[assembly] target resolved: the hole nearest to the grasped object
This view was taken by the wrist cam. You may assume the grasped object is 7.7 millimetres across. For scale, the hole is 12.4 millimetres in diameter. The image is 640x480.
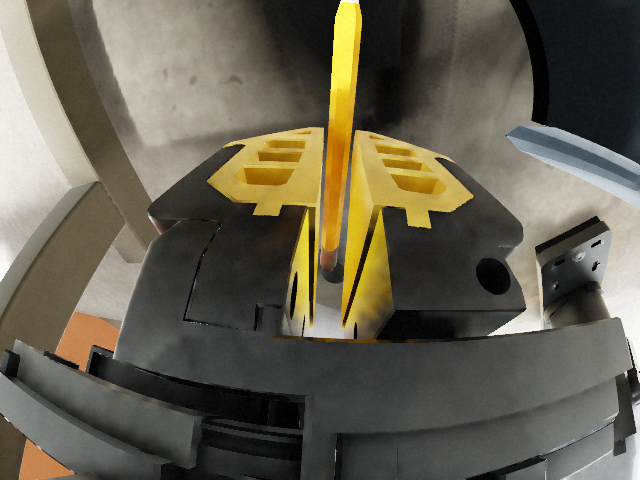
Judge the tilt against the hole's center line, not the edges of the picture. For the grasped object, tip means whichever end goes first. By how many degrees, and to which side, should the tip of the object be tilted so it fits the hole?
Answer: 4° to the left
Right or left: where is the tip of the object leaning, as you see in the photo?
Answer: right
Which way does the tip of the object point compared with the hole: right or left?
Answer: Right
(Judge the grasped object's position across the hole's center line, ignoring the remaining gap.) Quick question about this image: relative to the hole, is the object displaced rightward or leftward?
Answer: It's displaced leftward.
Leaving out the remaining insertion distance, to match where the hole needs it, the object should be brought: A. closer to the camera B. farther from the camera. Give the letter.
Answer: A
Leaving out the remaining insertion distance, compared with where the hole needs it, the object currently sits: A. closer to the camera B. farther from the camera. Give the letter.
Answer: B
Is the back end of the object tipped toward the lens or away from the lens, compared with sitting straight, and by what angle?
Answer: Away from the lens, 4°
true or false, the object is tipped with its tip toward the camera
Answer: true
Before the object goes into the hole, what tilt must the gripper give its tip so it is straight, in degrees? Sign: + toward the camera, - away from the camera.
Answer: -4°
